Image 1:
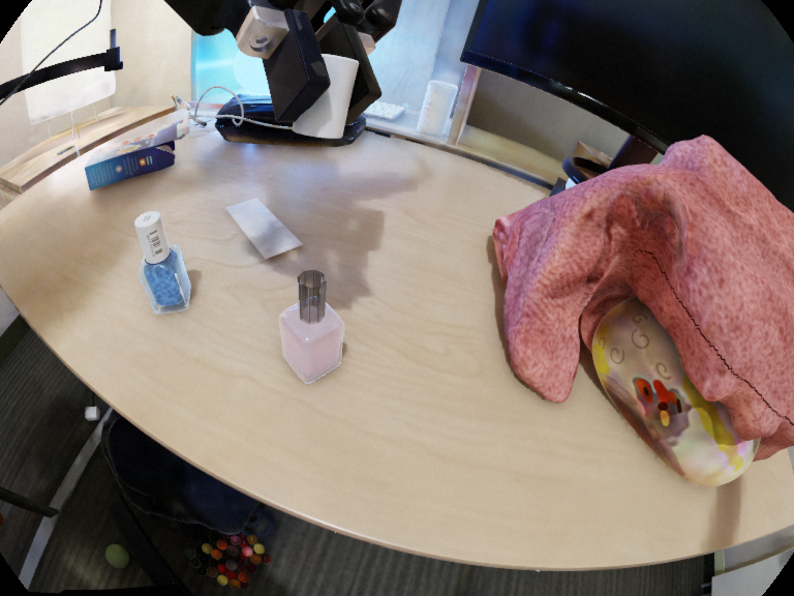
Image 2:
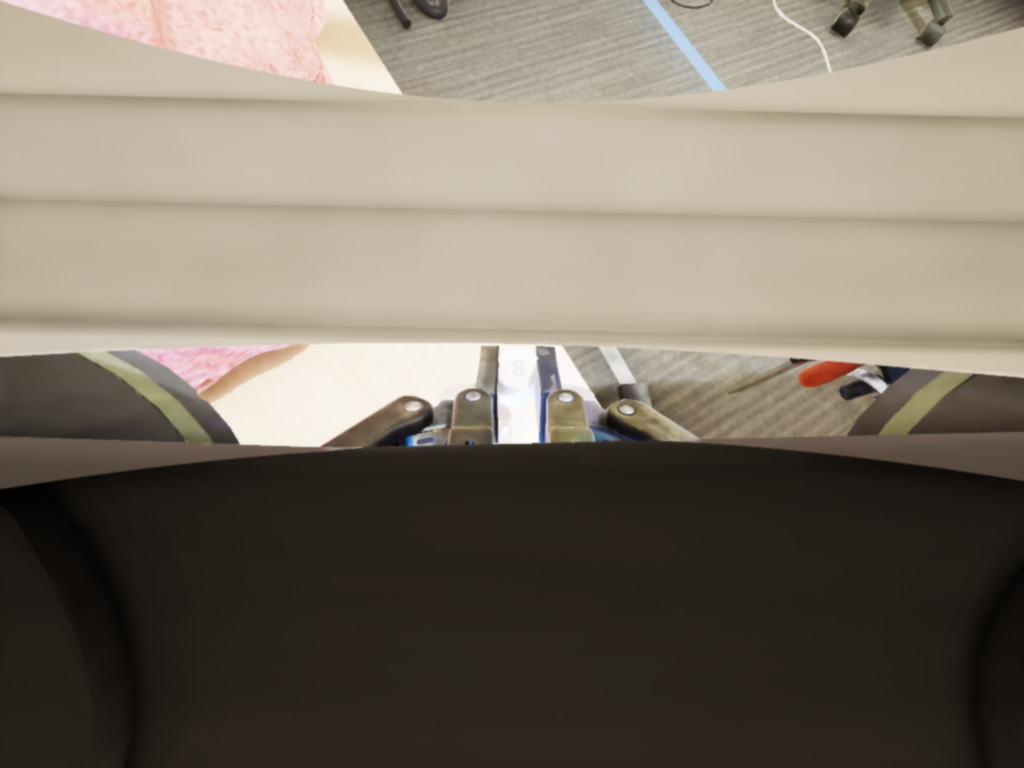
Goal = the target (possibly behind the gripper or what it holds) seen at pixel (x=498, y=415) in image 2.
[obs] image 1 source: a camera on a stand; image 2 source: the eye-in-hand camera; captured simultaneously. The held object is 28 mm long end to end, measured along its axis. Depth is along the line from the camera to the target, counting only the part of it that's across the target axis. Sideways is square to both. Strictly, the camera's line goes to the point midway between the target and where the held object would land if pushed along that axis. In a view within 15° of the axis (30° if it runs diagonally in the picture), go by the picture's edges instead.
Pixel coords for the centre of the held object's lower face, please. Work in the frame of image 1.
(317,132)

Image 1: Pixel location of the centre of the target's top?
(311,279)

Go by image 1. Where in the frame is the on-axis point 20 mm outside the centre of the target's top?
(312,243)

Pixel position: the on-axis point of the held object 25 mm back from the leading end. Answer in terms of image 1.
(332,63)

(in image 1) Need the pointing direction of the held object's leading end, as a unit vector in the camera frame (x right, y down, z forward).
[-0.25, 0.78, 0.57]

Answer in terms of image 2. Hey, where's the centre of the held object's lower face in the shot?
(516,386)

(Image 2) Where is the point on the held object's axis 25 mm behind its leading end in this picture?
(518,369)

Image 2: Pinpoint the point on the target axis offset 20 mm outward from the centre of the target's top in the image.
(504,405)

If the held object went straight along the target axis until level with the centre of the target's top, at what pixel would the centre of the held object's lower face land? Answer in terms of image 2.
(495,422)

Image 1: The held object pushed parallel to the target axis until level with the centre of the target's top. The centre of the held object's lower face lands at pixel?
(309,273)

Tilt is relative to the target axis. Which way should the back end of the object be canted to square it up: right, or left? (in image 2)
It should be canted right.

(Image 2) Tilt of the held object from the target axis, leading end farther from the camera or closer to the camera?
Farther

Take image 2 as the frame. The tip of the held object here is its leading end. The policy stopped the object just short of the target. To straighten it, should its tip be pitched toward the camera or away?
Its tip should be pitched toward the camera.

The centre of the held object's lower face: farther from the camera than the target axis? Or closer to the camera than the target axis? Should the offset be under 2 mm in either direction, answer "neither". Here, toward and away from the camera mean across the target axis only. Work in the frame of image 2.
Closer

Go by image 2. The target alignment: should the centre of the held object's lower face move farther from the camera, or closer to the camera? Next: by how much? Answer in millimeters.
Farther, 4 mm

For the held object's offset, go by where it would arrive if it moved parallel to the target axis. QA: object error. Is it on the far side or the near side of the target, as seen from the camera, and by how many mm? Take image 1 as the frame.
Far side, 4 mm
